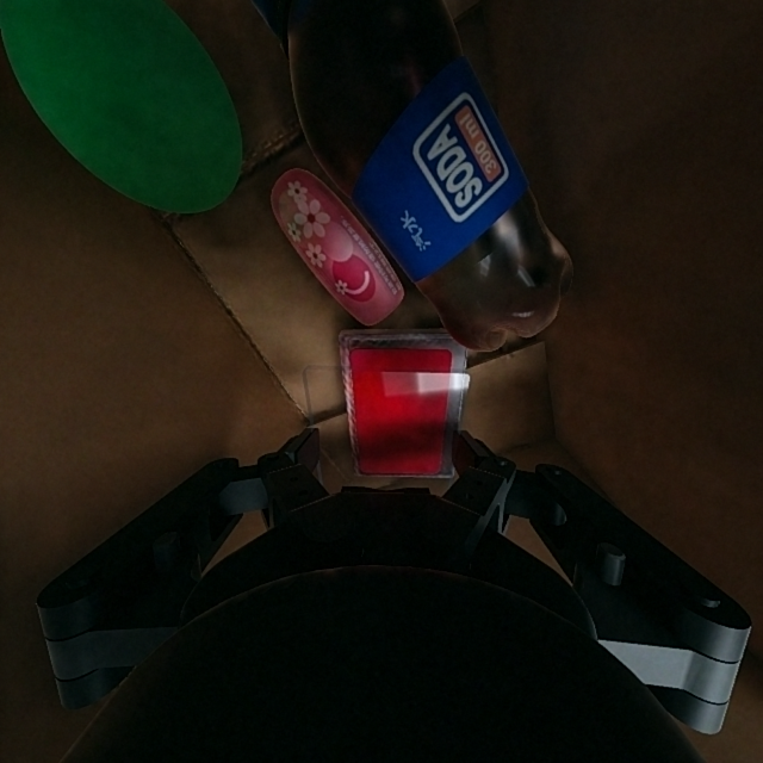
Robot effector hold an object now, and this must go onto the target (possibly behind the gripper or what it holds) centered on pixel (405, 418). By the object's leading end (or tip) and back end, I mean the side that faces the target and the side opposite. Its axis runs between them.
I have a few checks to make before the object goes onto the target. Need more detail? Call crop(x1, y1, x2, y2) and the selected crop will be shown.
crop(250, 290, 520, 560)
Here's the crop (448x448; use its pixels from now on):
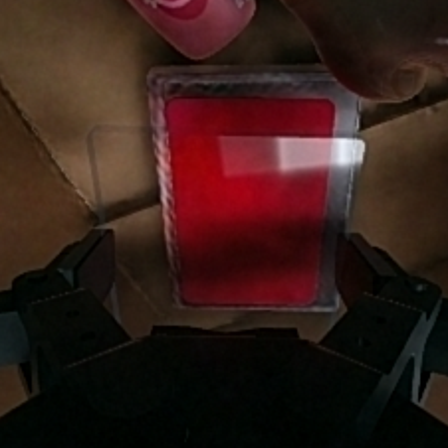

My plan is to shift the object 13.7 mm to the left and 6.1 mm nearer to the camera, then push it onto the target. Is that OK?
Not yet. That move goes the wrong way. Roll the object 2.1° anticlockwise, as seen from its back end. Shift the object 13.7 mm to the right and 6.1 mm nearer to the camera. Then push it straight on.

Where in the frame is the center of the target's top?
x=258, y=214

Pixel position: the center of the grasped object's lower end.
x=227, y=282

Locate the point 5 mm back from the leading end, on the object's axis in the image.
x=226, y=292

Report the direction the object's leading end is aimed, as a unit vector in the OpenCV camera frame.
[0.02, -0.46, 0.89]

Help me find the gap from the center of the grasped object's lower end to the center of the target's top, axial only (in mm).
33.7 mm

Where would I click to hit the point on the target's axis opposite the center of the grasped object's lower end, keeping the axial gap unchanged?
x=263, y=269

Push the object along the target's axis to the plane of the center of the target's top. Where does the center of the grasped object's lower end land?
x=227, y=226

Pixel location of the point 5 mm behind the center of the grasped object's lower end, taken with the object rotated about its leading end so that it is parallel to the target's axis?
x=226, y=292

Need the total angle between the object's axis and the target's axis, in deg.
0.5°
